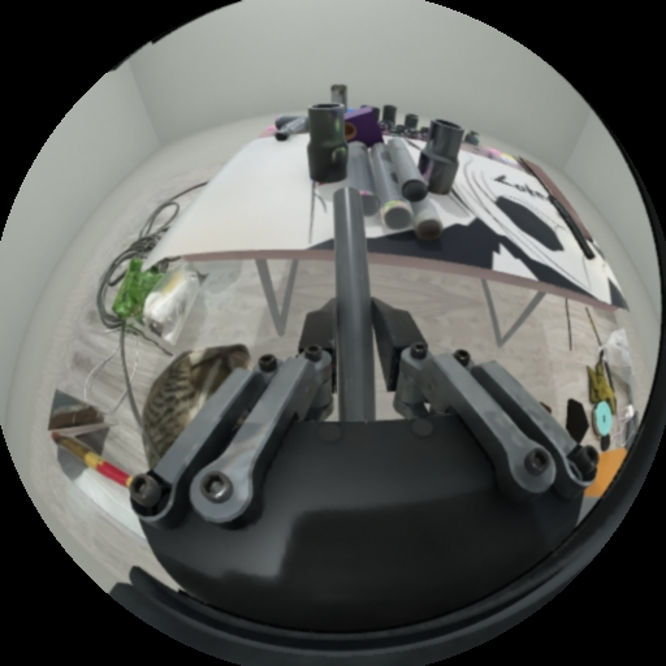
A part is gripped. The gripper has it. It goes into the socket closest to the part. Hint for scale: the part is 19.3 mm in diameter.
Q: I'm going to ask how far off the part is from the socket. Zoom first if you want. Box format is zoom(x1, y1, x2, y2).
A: zoom(200, 90, 440, 330)
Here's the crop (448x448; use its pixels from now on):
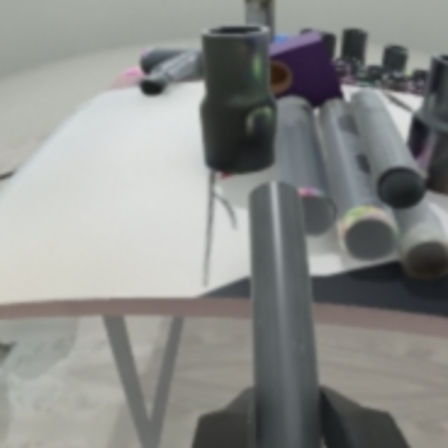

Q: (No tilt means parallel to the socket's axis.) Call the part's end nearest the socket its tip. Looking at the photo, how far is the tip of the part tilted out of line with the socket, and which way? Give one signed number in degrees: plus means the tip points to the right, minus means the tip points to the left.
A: -2.7°

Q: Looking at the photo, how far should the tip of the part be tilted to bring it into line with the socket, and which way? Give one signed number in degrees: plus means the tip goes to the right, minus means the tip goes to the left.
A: 2.7°

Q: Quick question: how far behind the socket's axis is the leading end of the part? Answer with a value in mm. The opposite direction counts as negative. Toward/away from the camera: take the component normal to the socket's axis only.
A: 1.1

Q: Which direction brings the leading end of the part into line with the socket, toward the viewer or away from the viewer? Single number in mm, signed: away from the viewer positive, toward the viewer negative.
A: -1.1

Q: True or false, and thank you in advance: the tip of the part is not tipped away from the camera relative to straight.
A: True

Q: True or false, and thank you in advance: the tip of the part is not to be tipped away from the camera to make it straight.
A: False
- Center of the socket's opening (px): (272, 77)
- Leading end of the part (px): (274, 198)
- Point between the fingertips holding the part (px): (286, 394)
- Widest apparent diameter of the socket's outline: 32 px
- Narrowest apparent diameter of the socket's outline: 27 px
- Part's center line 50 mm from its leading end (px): (282, 314)
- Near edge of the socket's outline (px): (272, 63)
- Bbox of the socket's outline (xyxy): [256, 63, 288, 90]
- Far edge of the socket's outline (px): (272, 91)
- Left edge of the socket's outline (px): (256, 77)
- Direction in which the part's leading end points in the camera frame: [-0.02, -0.98, 0.19]
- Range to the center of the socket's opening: 31.6 cm
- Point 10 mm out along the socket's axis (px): (272, 81)

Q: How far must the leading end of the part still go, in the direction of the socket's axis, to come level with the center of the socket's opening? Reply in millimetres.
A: Hard to tell from this far: roughly 142 to 174 mm. A closer look would settle it.
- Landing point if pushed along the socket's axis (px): (273, 79)
